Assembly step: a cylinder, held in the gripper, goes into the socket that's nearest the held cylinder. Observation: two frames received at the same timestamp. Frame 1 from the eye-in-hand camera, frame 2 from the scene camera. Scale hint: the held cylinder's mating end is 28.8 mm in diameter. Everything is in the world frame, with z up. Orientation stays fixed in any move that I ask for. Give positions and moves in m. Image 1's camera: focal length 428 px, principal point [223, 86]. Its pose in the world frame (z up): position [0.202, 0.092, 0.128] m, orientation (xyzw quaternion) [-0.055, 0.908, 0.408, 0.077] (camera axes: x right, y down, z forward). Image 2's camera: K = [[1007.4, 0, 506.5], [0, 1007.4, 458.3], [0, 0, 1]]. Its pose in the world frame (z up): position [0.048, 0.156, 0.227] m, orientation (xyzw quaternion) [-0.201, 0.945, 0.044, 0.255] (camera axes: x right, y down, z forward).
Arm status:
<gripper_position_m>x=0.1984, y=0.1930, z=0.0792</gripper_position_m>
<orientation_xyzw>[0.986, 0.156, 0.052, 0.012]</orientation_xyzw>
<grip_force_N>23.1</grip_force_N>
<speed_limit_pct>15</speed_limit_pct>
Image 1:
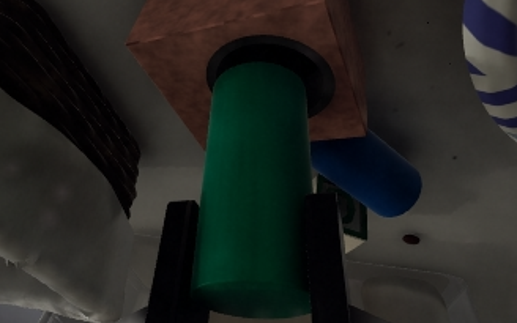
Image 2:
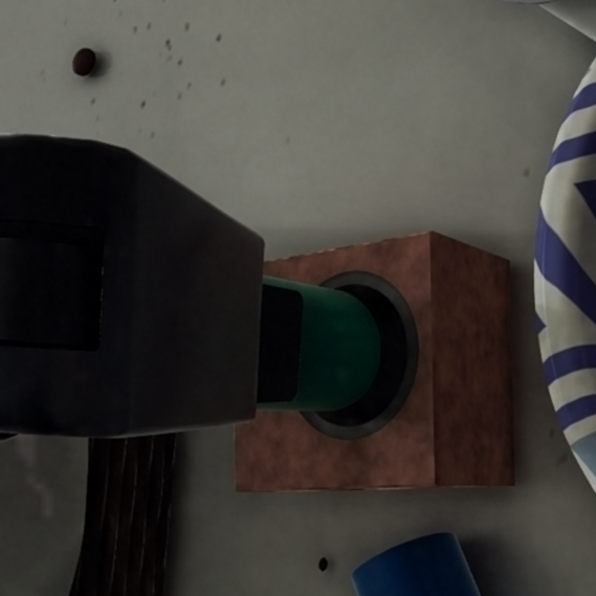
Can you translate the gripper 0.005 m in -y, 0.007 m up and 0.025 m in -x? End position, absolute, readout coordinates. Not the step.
x=0.1734, y=0.1880, z=0.0862
